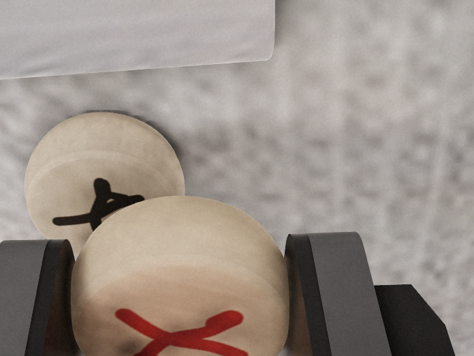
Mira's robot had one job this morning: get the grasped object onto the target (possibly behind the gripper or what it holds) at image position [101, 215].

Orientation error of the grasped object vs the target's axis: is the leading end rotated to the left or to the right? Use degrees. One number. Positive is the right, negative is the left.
-0.3
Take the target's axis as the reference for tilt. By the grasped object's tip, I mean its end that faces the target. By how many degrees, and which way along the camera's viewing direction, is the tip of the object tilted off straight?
3.6° away from the camera
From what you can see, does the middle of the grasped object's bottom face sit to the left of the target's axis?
no
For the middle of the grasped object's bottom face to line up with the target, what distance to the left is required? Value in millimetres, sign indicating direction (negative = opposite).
+11.1
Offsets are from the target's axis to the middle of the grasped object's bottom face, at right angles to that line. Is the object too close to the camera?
Yes.
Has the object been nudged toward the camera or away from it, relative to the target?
Toward it
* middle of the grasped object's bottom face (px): (180, 265)
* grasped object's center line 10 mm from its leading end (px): (179, 331)
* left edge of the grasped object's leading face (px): (80, 257)
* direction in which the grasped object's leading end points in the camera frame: [0.03, -0.72, 0.70]
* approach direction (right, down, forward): [0.04, -0.76, 0.65]
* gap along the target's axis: 20.1 mm
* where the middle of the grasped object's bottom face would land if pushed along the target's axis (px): (182, 154)
